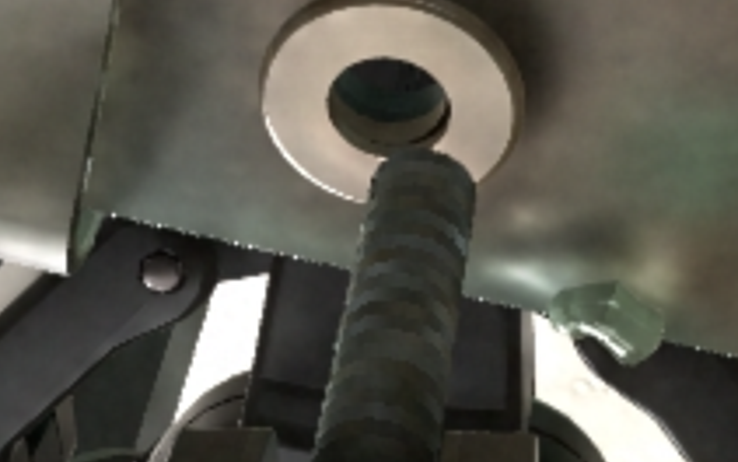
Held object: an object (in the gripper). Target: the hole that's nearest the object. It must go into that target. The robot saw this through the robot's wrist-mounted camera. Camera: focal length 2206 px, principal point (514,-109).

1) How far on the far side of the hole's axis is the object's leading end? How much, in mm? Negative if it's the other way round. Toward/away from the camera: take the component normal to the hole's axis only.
0.3

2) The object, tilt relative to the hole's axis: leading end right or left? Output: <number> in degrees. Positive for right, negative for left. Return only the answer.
-1

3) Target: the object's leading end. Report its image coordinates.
(424,185)

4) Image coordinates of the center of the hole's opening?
(389,108)

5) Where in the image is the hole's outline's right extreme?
(451,121)

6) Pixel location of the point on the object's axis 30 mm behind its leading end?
(378,440)

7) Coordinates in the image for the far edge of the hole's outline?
(379,156)

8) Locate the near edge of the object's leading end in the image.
(434,143)

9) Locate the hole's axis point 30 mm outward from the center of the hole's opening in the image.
(335,340)

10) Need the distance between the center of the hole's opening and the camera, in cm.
19.7 cm

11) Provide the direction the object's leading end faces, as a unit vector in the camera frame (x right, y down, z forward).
[0.08, -0.52, 0.85]

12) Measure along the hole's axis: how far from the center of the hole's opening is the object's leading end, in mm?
9.0 mm

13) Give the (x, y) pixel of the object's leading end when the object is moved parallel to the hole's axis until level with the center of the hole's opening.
(437,121)

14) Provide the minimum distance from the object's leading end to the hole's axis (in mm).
4.4 mm
